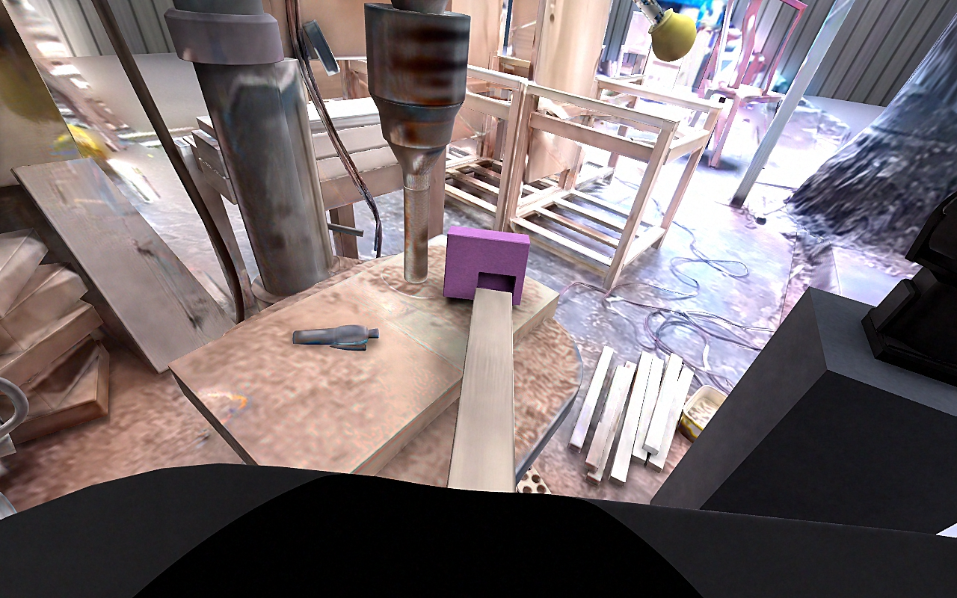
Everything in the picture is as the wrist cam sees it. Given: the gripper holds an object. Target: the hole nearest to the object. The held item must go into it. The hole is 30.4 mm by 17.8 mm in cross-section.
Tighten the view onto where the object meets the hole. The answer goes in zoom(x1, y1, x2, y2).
zoom(430, 240, 580, 390)
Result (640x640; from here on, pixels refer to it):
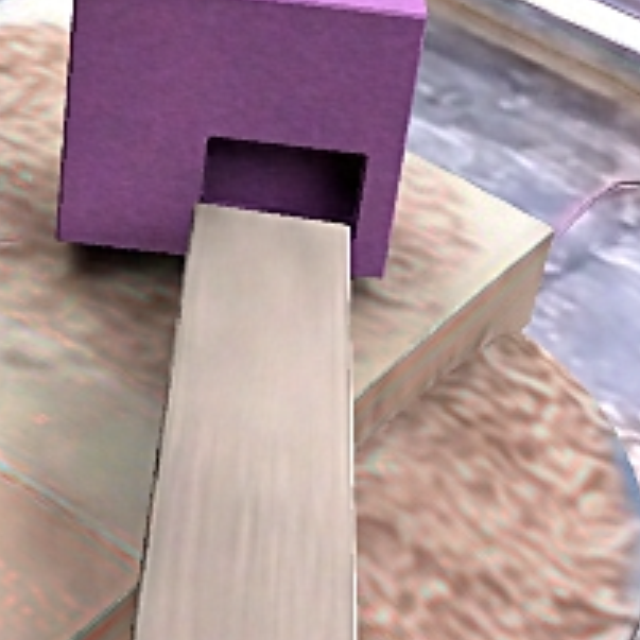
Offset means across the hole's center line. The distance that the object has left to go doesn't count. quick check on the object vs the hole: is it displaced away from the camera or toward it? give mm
away from the camera, 2.8 mm
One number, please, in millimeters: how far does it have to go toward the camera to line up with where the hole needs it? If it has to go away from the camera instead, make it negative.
+2.8 mm
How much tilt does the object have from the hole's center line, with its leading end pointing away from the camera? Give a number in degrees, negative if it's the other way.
-6
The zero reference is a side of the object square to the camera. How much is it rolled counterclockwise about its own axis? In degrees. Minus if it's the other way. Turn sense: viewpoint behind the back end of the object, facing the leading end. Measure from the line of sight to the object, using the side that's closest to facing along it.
-6
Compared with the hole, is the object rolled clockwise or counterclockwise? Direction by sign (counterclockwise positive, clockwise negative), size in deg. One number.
-2
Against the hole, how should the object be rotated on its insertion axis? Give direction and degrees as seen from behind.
Anticlockwise 2°
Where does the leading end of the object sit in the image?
[265, 248]
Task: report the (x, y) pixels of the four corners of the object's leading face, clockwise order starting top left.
[194, 200], [350, 224], [335, 295], [182, 273]
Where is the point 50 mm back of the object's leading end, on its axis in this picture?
[254, 415]
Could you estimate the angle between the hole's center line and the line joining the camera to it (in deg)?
23 degrees
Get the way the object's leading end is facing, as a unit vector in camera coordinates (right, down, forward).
[0.06, -0.51, 0.86]
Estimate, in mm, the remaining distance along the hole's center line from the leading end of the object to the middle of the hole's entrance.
21.3 mm
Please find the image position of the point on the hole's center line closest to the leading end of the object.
[279, 235]
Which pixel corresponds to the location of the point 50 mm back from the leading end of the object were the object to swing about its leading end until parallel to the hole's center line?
[257, 387]
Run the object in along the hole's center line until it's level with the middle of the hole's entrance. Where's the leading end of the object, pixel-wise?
[268, 201]
